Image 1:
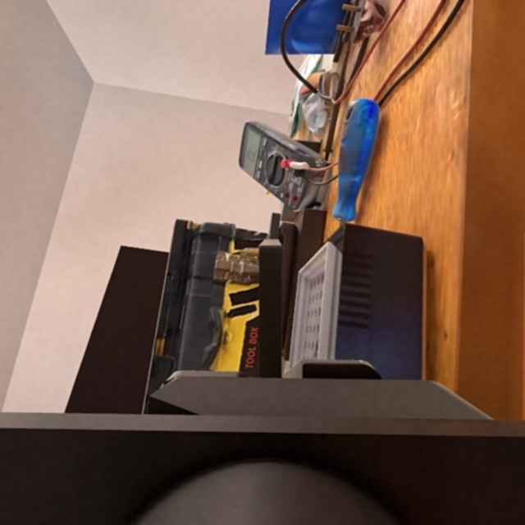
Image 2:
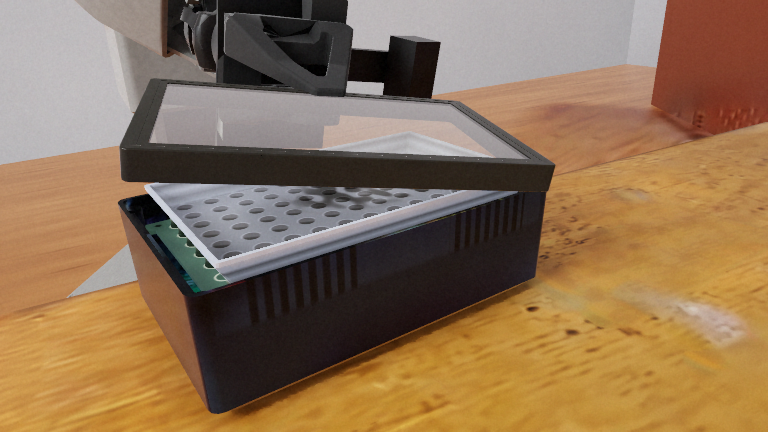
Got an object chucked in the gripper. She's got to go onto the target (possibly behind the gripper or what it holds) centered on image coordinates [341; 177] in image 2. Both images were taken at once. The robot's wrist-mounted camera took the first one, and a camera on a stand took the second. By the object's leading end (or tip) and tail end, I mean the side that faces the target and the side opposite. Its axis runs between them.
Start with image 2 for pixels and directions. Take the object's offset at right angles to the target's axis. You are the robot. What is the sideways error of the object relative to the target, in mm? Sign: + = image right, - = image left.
-1.9 mm
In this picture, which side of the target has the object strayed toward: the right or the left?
It has strayed toward the left.
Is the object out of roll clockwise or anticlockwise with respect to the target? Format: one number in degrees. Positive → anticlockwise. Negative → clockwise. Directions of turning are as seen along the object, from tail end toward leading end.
-19
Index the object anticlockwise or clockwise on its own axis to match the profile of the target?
anticlockwise
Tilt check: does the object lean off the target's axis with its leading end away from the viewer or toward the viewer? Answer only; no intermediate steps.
away
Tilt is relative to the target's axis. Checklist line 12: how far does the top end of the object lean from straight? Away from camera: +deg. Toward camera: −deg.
-2°
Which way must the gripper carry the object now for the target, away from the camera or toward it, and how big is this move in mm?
Toward the camera, 3.0 mm.
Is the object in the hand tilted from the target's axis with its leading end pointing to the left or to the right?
left
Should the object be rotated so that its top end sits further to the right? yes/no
no
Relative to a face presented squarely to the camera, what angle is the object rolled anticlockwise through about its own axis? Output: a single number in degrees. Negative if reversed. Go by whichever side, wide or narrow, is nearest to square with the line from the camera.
12
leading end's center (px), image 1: (279, 359)
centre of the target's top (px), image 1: (300, 362)
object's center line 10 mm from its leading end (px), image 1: (262, 359)
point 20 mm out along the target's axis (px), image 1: (267, 358)
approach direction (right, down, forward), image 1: [0.99, 0.14, 0.05]
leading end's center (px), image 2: (333, 143)
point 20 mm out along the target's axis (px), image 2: (338, 127)
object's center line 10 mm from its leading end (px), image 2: (336, 117)
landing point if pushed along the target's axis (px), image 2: (336, 175)
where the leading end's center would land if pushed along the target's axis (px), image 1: (301, 362)
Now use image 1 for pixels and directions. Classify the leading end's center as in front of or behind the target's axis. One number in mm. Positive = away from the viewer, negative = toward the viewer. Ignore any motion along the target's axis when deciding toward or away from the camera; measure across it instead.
-3.6
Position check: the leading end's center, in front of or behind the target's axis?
in front
